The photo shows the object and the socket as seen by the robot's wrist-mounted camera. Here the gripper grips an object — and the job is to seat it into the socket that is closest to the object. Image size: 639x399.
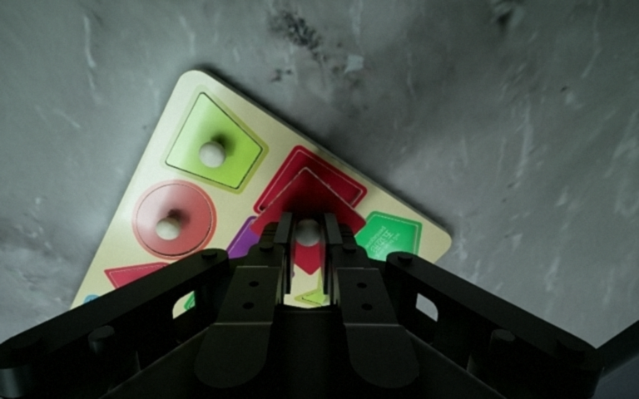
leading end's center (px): (308, 222)
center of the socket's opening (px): (309, 200)
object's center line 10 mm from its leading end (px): (308, 231)
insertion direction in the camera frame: [-0.02, -0.46, 0.89]
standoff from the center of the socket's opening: 2.4 cm
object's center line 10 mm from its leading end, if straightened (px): (307, 233)
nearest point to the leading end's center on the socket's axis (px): (309, 222)
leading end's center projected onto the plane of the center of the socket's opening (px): (308, 200)
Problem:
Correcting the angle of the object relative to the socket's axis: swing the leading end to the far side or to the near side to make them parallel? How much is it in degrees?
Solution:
6° to the near side
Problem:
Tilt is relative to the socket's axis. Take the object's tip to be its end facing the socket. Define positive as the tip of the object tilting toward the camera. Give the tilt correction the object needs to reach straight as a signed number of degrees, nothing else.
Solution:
6
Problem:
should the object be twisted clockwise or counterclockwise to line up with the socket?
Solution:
counterclockwise
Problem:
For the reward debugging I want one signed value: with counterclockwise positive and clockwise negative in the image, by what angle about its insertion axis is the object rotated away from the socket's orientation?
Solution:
-8°
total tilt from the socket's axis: 6°
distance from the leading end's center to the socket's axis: 0.1 cm
